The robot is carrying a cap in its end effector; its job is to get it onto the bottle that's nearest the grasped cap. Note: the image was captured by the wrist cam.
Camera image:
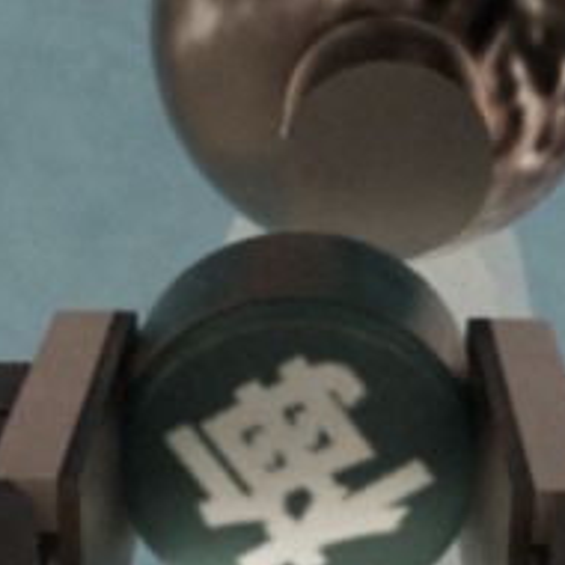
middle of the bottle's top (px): (387, 163)
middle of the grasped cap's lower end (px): (300, 384)
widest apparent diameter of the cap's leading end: 338 px
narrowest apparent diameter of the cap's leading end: 297 px
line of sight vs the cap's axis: 28°
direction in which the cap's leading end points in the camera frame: [0.03, -0.42, 0.91]
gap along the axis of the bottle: 50.4 mm
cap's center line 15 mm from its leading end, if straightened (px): (294, 471)
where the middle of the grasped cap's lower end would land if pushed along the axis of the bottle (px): (314, 176)
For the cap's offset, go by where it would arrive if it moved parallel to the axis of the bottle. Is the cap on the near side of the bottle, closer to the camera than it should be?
No
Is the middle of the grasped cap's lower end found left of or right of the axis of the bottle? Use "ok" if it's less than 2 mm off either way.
left
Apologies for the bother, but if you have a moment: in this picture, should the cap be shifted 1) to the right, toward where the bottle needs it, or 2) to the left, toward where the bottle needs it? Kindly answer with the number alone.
1
